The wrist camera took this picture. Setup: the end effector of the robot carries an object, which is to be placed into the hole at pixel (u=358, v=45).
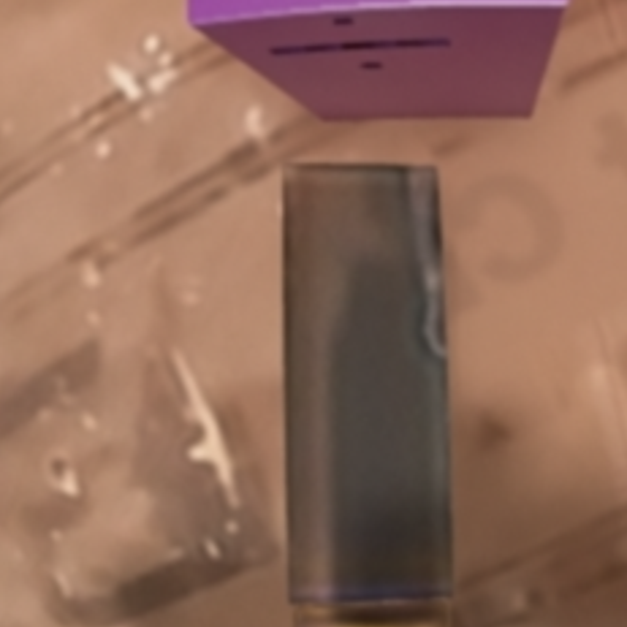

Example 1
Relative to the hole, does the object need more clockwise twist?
No.
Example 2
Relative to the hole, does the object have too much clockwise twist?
Yes.
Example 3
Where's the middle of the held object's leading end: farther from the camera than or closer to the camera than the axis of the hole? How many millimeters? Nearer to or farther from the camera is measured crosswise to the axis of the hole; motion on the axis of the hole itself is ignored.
9 mm farther
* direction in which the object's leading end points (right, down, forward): [-0.02, -1.00, 0.09]
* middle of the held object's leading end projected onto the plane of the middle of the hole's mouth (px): (359, 60)
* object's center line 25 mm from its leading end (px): (365, 331)
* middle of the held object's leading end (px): (360, 164)
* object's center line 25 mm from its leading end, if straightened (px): (362, 332)
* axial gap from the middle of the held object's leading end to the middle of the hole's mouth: 16 mm
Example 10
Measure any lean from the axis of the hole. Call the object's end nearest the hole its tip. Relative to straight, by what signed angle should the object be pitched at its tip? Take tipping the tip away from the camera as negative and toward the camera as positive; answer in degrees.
+16.0°
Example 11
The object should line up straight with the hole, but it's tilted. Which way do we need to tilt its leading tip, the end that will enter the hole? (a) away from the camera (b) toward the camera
b
